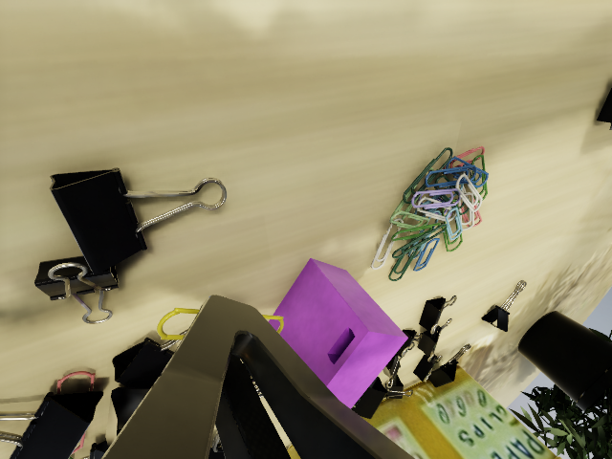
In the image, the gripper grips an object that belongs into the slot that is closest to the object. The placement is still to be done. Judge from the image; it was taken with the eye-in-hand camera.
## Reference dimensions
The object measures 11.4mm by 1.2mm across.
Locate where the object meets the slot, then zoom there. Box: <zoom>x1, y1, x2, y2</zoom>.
<zoom>250, 240, 390, 380</zoom>
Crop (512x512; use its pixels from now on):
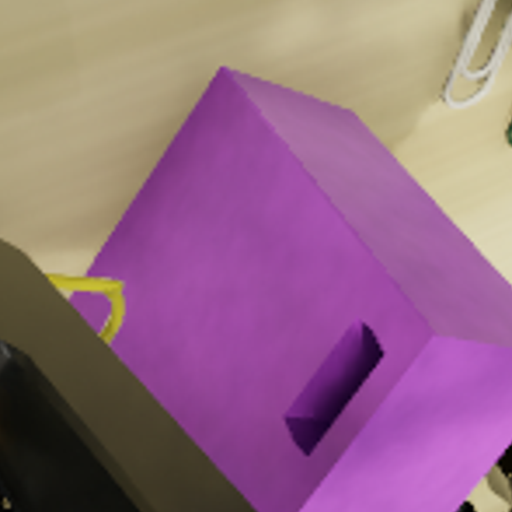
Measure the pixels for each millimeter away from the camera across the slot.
7.1
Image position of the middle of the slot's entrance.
(332, 386)
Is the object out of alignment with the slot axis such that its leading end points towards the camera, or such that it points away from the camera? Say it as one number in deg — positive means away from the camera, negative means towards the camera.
6
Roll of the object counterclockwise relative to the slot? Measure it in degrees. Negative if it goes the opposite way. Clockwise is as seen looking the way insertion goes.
3
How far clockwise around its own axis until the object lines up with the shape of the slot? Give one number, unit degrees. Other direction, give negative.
3
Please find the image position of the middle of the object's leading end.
(115, 331)
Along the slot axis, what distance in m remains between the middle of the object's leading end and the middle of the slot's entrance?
0.0281 m
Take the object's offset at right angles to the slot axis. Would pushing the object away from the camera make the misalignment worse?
Yes
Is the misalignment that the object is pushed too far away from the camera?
Yes
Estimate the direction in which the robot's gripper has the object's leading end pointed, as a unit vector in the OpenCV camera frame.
[0.67, 0.27, 0.69]
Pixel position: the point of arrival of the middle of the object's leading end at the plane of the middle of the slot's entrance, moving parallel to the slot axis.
(317, 357)
